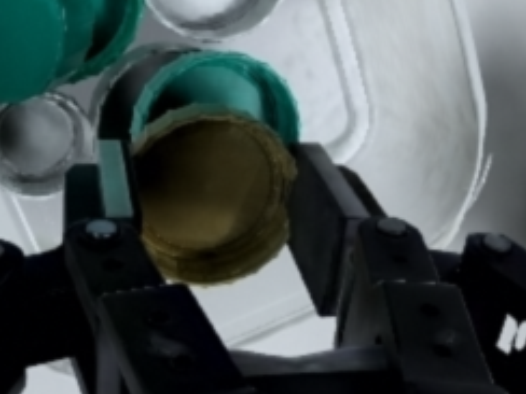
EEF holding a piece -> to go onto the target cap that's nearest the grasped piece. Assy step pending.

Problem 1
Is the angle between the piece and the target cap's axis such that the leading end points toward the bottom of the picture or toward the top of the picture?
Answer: Up
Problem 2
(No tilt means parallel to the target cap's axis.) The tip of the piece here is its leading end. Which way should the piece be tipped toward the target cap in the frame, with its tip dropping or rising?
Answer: dropping
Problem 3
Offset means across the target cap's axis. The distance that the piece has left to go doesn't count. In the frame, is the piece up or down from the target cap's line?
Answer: It's down from the line in the frame.
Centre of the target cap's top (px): (223, 140)
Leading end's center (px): (203, 185)
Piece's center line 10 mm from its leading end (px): (210, 202)
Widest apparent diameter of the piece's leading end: 174 px
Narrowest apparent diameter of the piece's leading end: 159 px
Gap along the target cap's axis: 7 mm
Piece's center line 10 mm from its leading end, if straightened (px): (216, 200)
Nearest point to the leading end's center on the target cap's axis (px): (233, 149)
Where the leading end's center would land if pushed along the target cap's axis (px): (194, 175)
